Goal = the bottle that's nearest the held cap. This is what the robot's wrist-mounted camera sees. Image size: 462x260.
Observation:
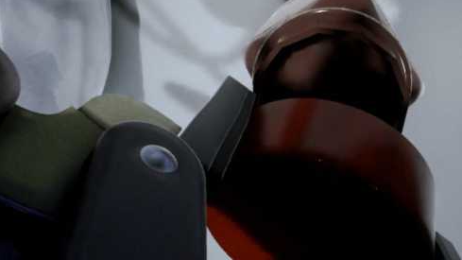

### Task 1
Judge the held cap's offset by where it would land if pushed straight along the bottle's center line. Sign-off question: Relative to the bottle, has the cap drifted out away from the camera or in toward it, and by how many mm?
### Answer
Out away from the camera, 10.4 mm

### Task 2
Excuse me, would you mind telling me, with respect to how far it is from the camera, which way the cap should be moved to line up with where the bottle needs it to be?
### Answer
Nearer the camera

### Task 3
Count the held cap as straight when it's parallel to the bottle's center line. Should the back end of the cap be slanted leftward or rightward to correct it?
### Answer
It should be slanted rightward.

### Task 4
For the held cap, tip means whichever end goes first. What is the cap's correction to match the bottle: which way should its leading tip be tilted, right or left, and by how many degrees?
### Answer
Left, 8.5 degrees

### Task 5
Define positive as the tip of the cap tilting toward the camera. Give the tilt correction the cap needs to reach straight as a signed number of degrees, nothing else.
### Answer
-13.8

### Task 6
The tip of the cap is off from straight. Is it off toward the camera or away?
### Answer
toward
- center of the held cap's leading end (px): (321, 183)
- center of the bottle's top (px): (326, 104)
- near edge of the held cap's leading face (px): (324, 97)
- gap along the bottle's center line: 18.0 mm
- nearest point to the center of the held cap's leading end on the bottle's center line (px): (323, 139)
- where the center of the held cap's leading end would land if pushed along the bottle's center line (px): (324, 142)
